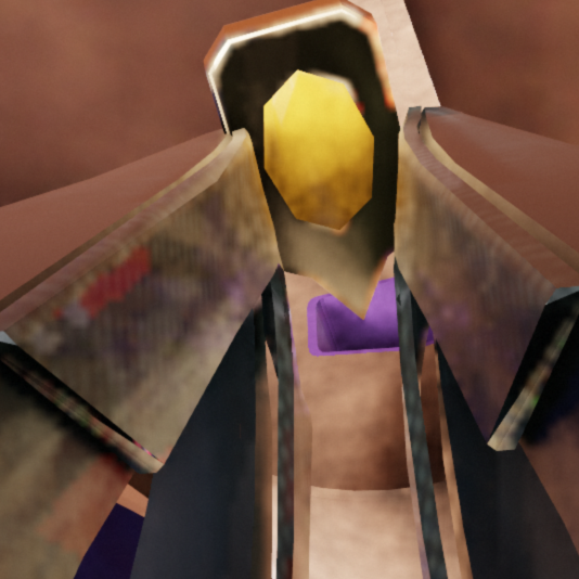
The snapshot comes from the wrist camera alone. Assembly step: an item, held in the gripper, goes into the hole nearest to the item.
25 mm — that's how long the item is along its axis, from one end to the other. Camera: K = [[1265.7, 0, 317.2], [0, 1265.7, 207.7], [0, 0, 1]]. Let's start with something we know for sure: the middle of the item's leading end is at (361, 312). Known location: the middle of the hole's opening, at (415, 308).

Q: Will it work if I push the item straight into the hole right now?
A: No. Tilt the item's tail end 3.9° to the left and 3.4° toward the viewer, pivoting on its leading end. Move the item 4.3 mm to the right and 8.6 mm away from the viewer. Then push it straight in.
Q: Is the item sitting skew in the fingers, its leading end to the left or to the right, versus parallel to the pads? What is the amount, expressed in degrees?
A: Right, 7.2°
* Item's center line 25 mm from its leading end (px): (284, 14)
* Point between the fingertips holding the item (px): (328, 203)
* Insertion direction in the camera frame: [0.28, 0.80, 0.54]
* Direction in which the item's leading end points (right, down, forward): [0.22, 0.84, 0.49]
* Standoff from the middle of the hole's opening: 8.0 mm
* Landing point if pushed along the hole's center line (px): (387, 388)
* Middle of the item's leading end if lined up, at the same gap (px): (392, 235)
